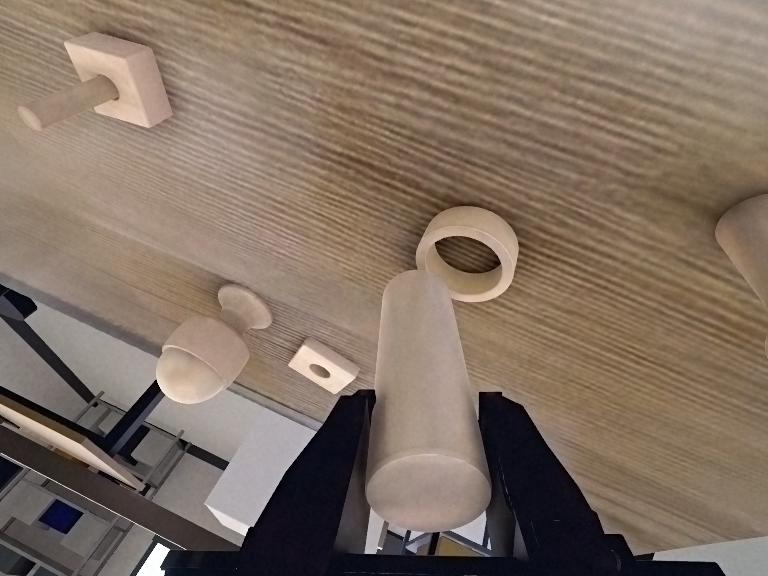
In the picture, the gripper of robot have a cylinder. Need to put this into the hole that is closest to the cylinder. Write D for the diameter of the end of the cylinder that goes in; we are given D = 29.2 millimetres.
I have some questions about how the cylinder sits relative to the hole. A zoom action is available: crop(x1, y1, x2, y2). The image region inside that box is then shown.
crop(210, 196, 590, 576)
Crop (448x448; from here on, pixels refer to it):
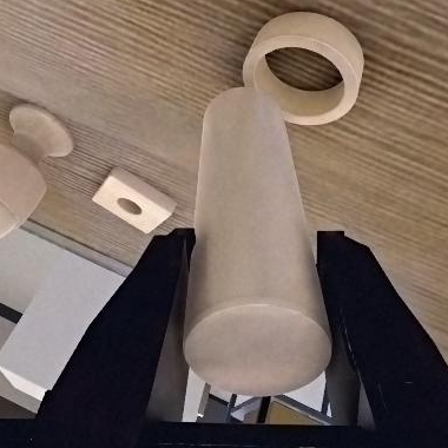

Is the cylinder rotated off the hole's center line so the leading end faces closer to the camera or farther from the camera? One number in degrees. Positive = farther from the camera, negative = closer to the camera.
22

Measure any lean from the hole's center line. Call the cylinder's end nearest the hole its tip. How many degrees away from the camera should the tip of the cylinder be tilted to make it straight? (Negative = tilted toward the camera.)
-22°

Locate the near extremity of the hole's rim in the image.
[312, 51]

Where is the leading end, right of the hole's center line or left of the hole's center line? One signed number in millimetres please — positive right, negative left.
-13.0

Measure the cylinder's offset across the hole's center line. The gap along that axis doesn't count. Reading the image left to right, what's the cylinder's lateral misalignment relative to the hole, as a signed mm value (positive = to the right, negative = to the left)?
-13.0 mm

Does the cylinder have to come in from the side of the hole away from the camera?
Yes

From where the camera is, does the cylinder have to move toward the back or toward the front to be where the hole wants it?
front

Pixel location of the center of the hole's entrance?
[297, 84]

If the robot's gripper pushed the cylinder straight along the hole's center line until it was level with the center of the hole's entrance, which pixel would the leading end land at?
[251, 102]

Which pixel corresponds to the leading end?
[243, 122]

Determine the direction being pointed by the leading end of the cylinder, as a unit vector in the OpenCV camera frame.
[0.04, -0.47, 0.88]

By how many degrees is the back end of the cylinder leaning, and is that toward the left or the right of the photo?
14°, toward the right.

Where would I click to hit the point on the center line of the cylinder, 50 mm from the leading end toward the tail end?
[248, 214]
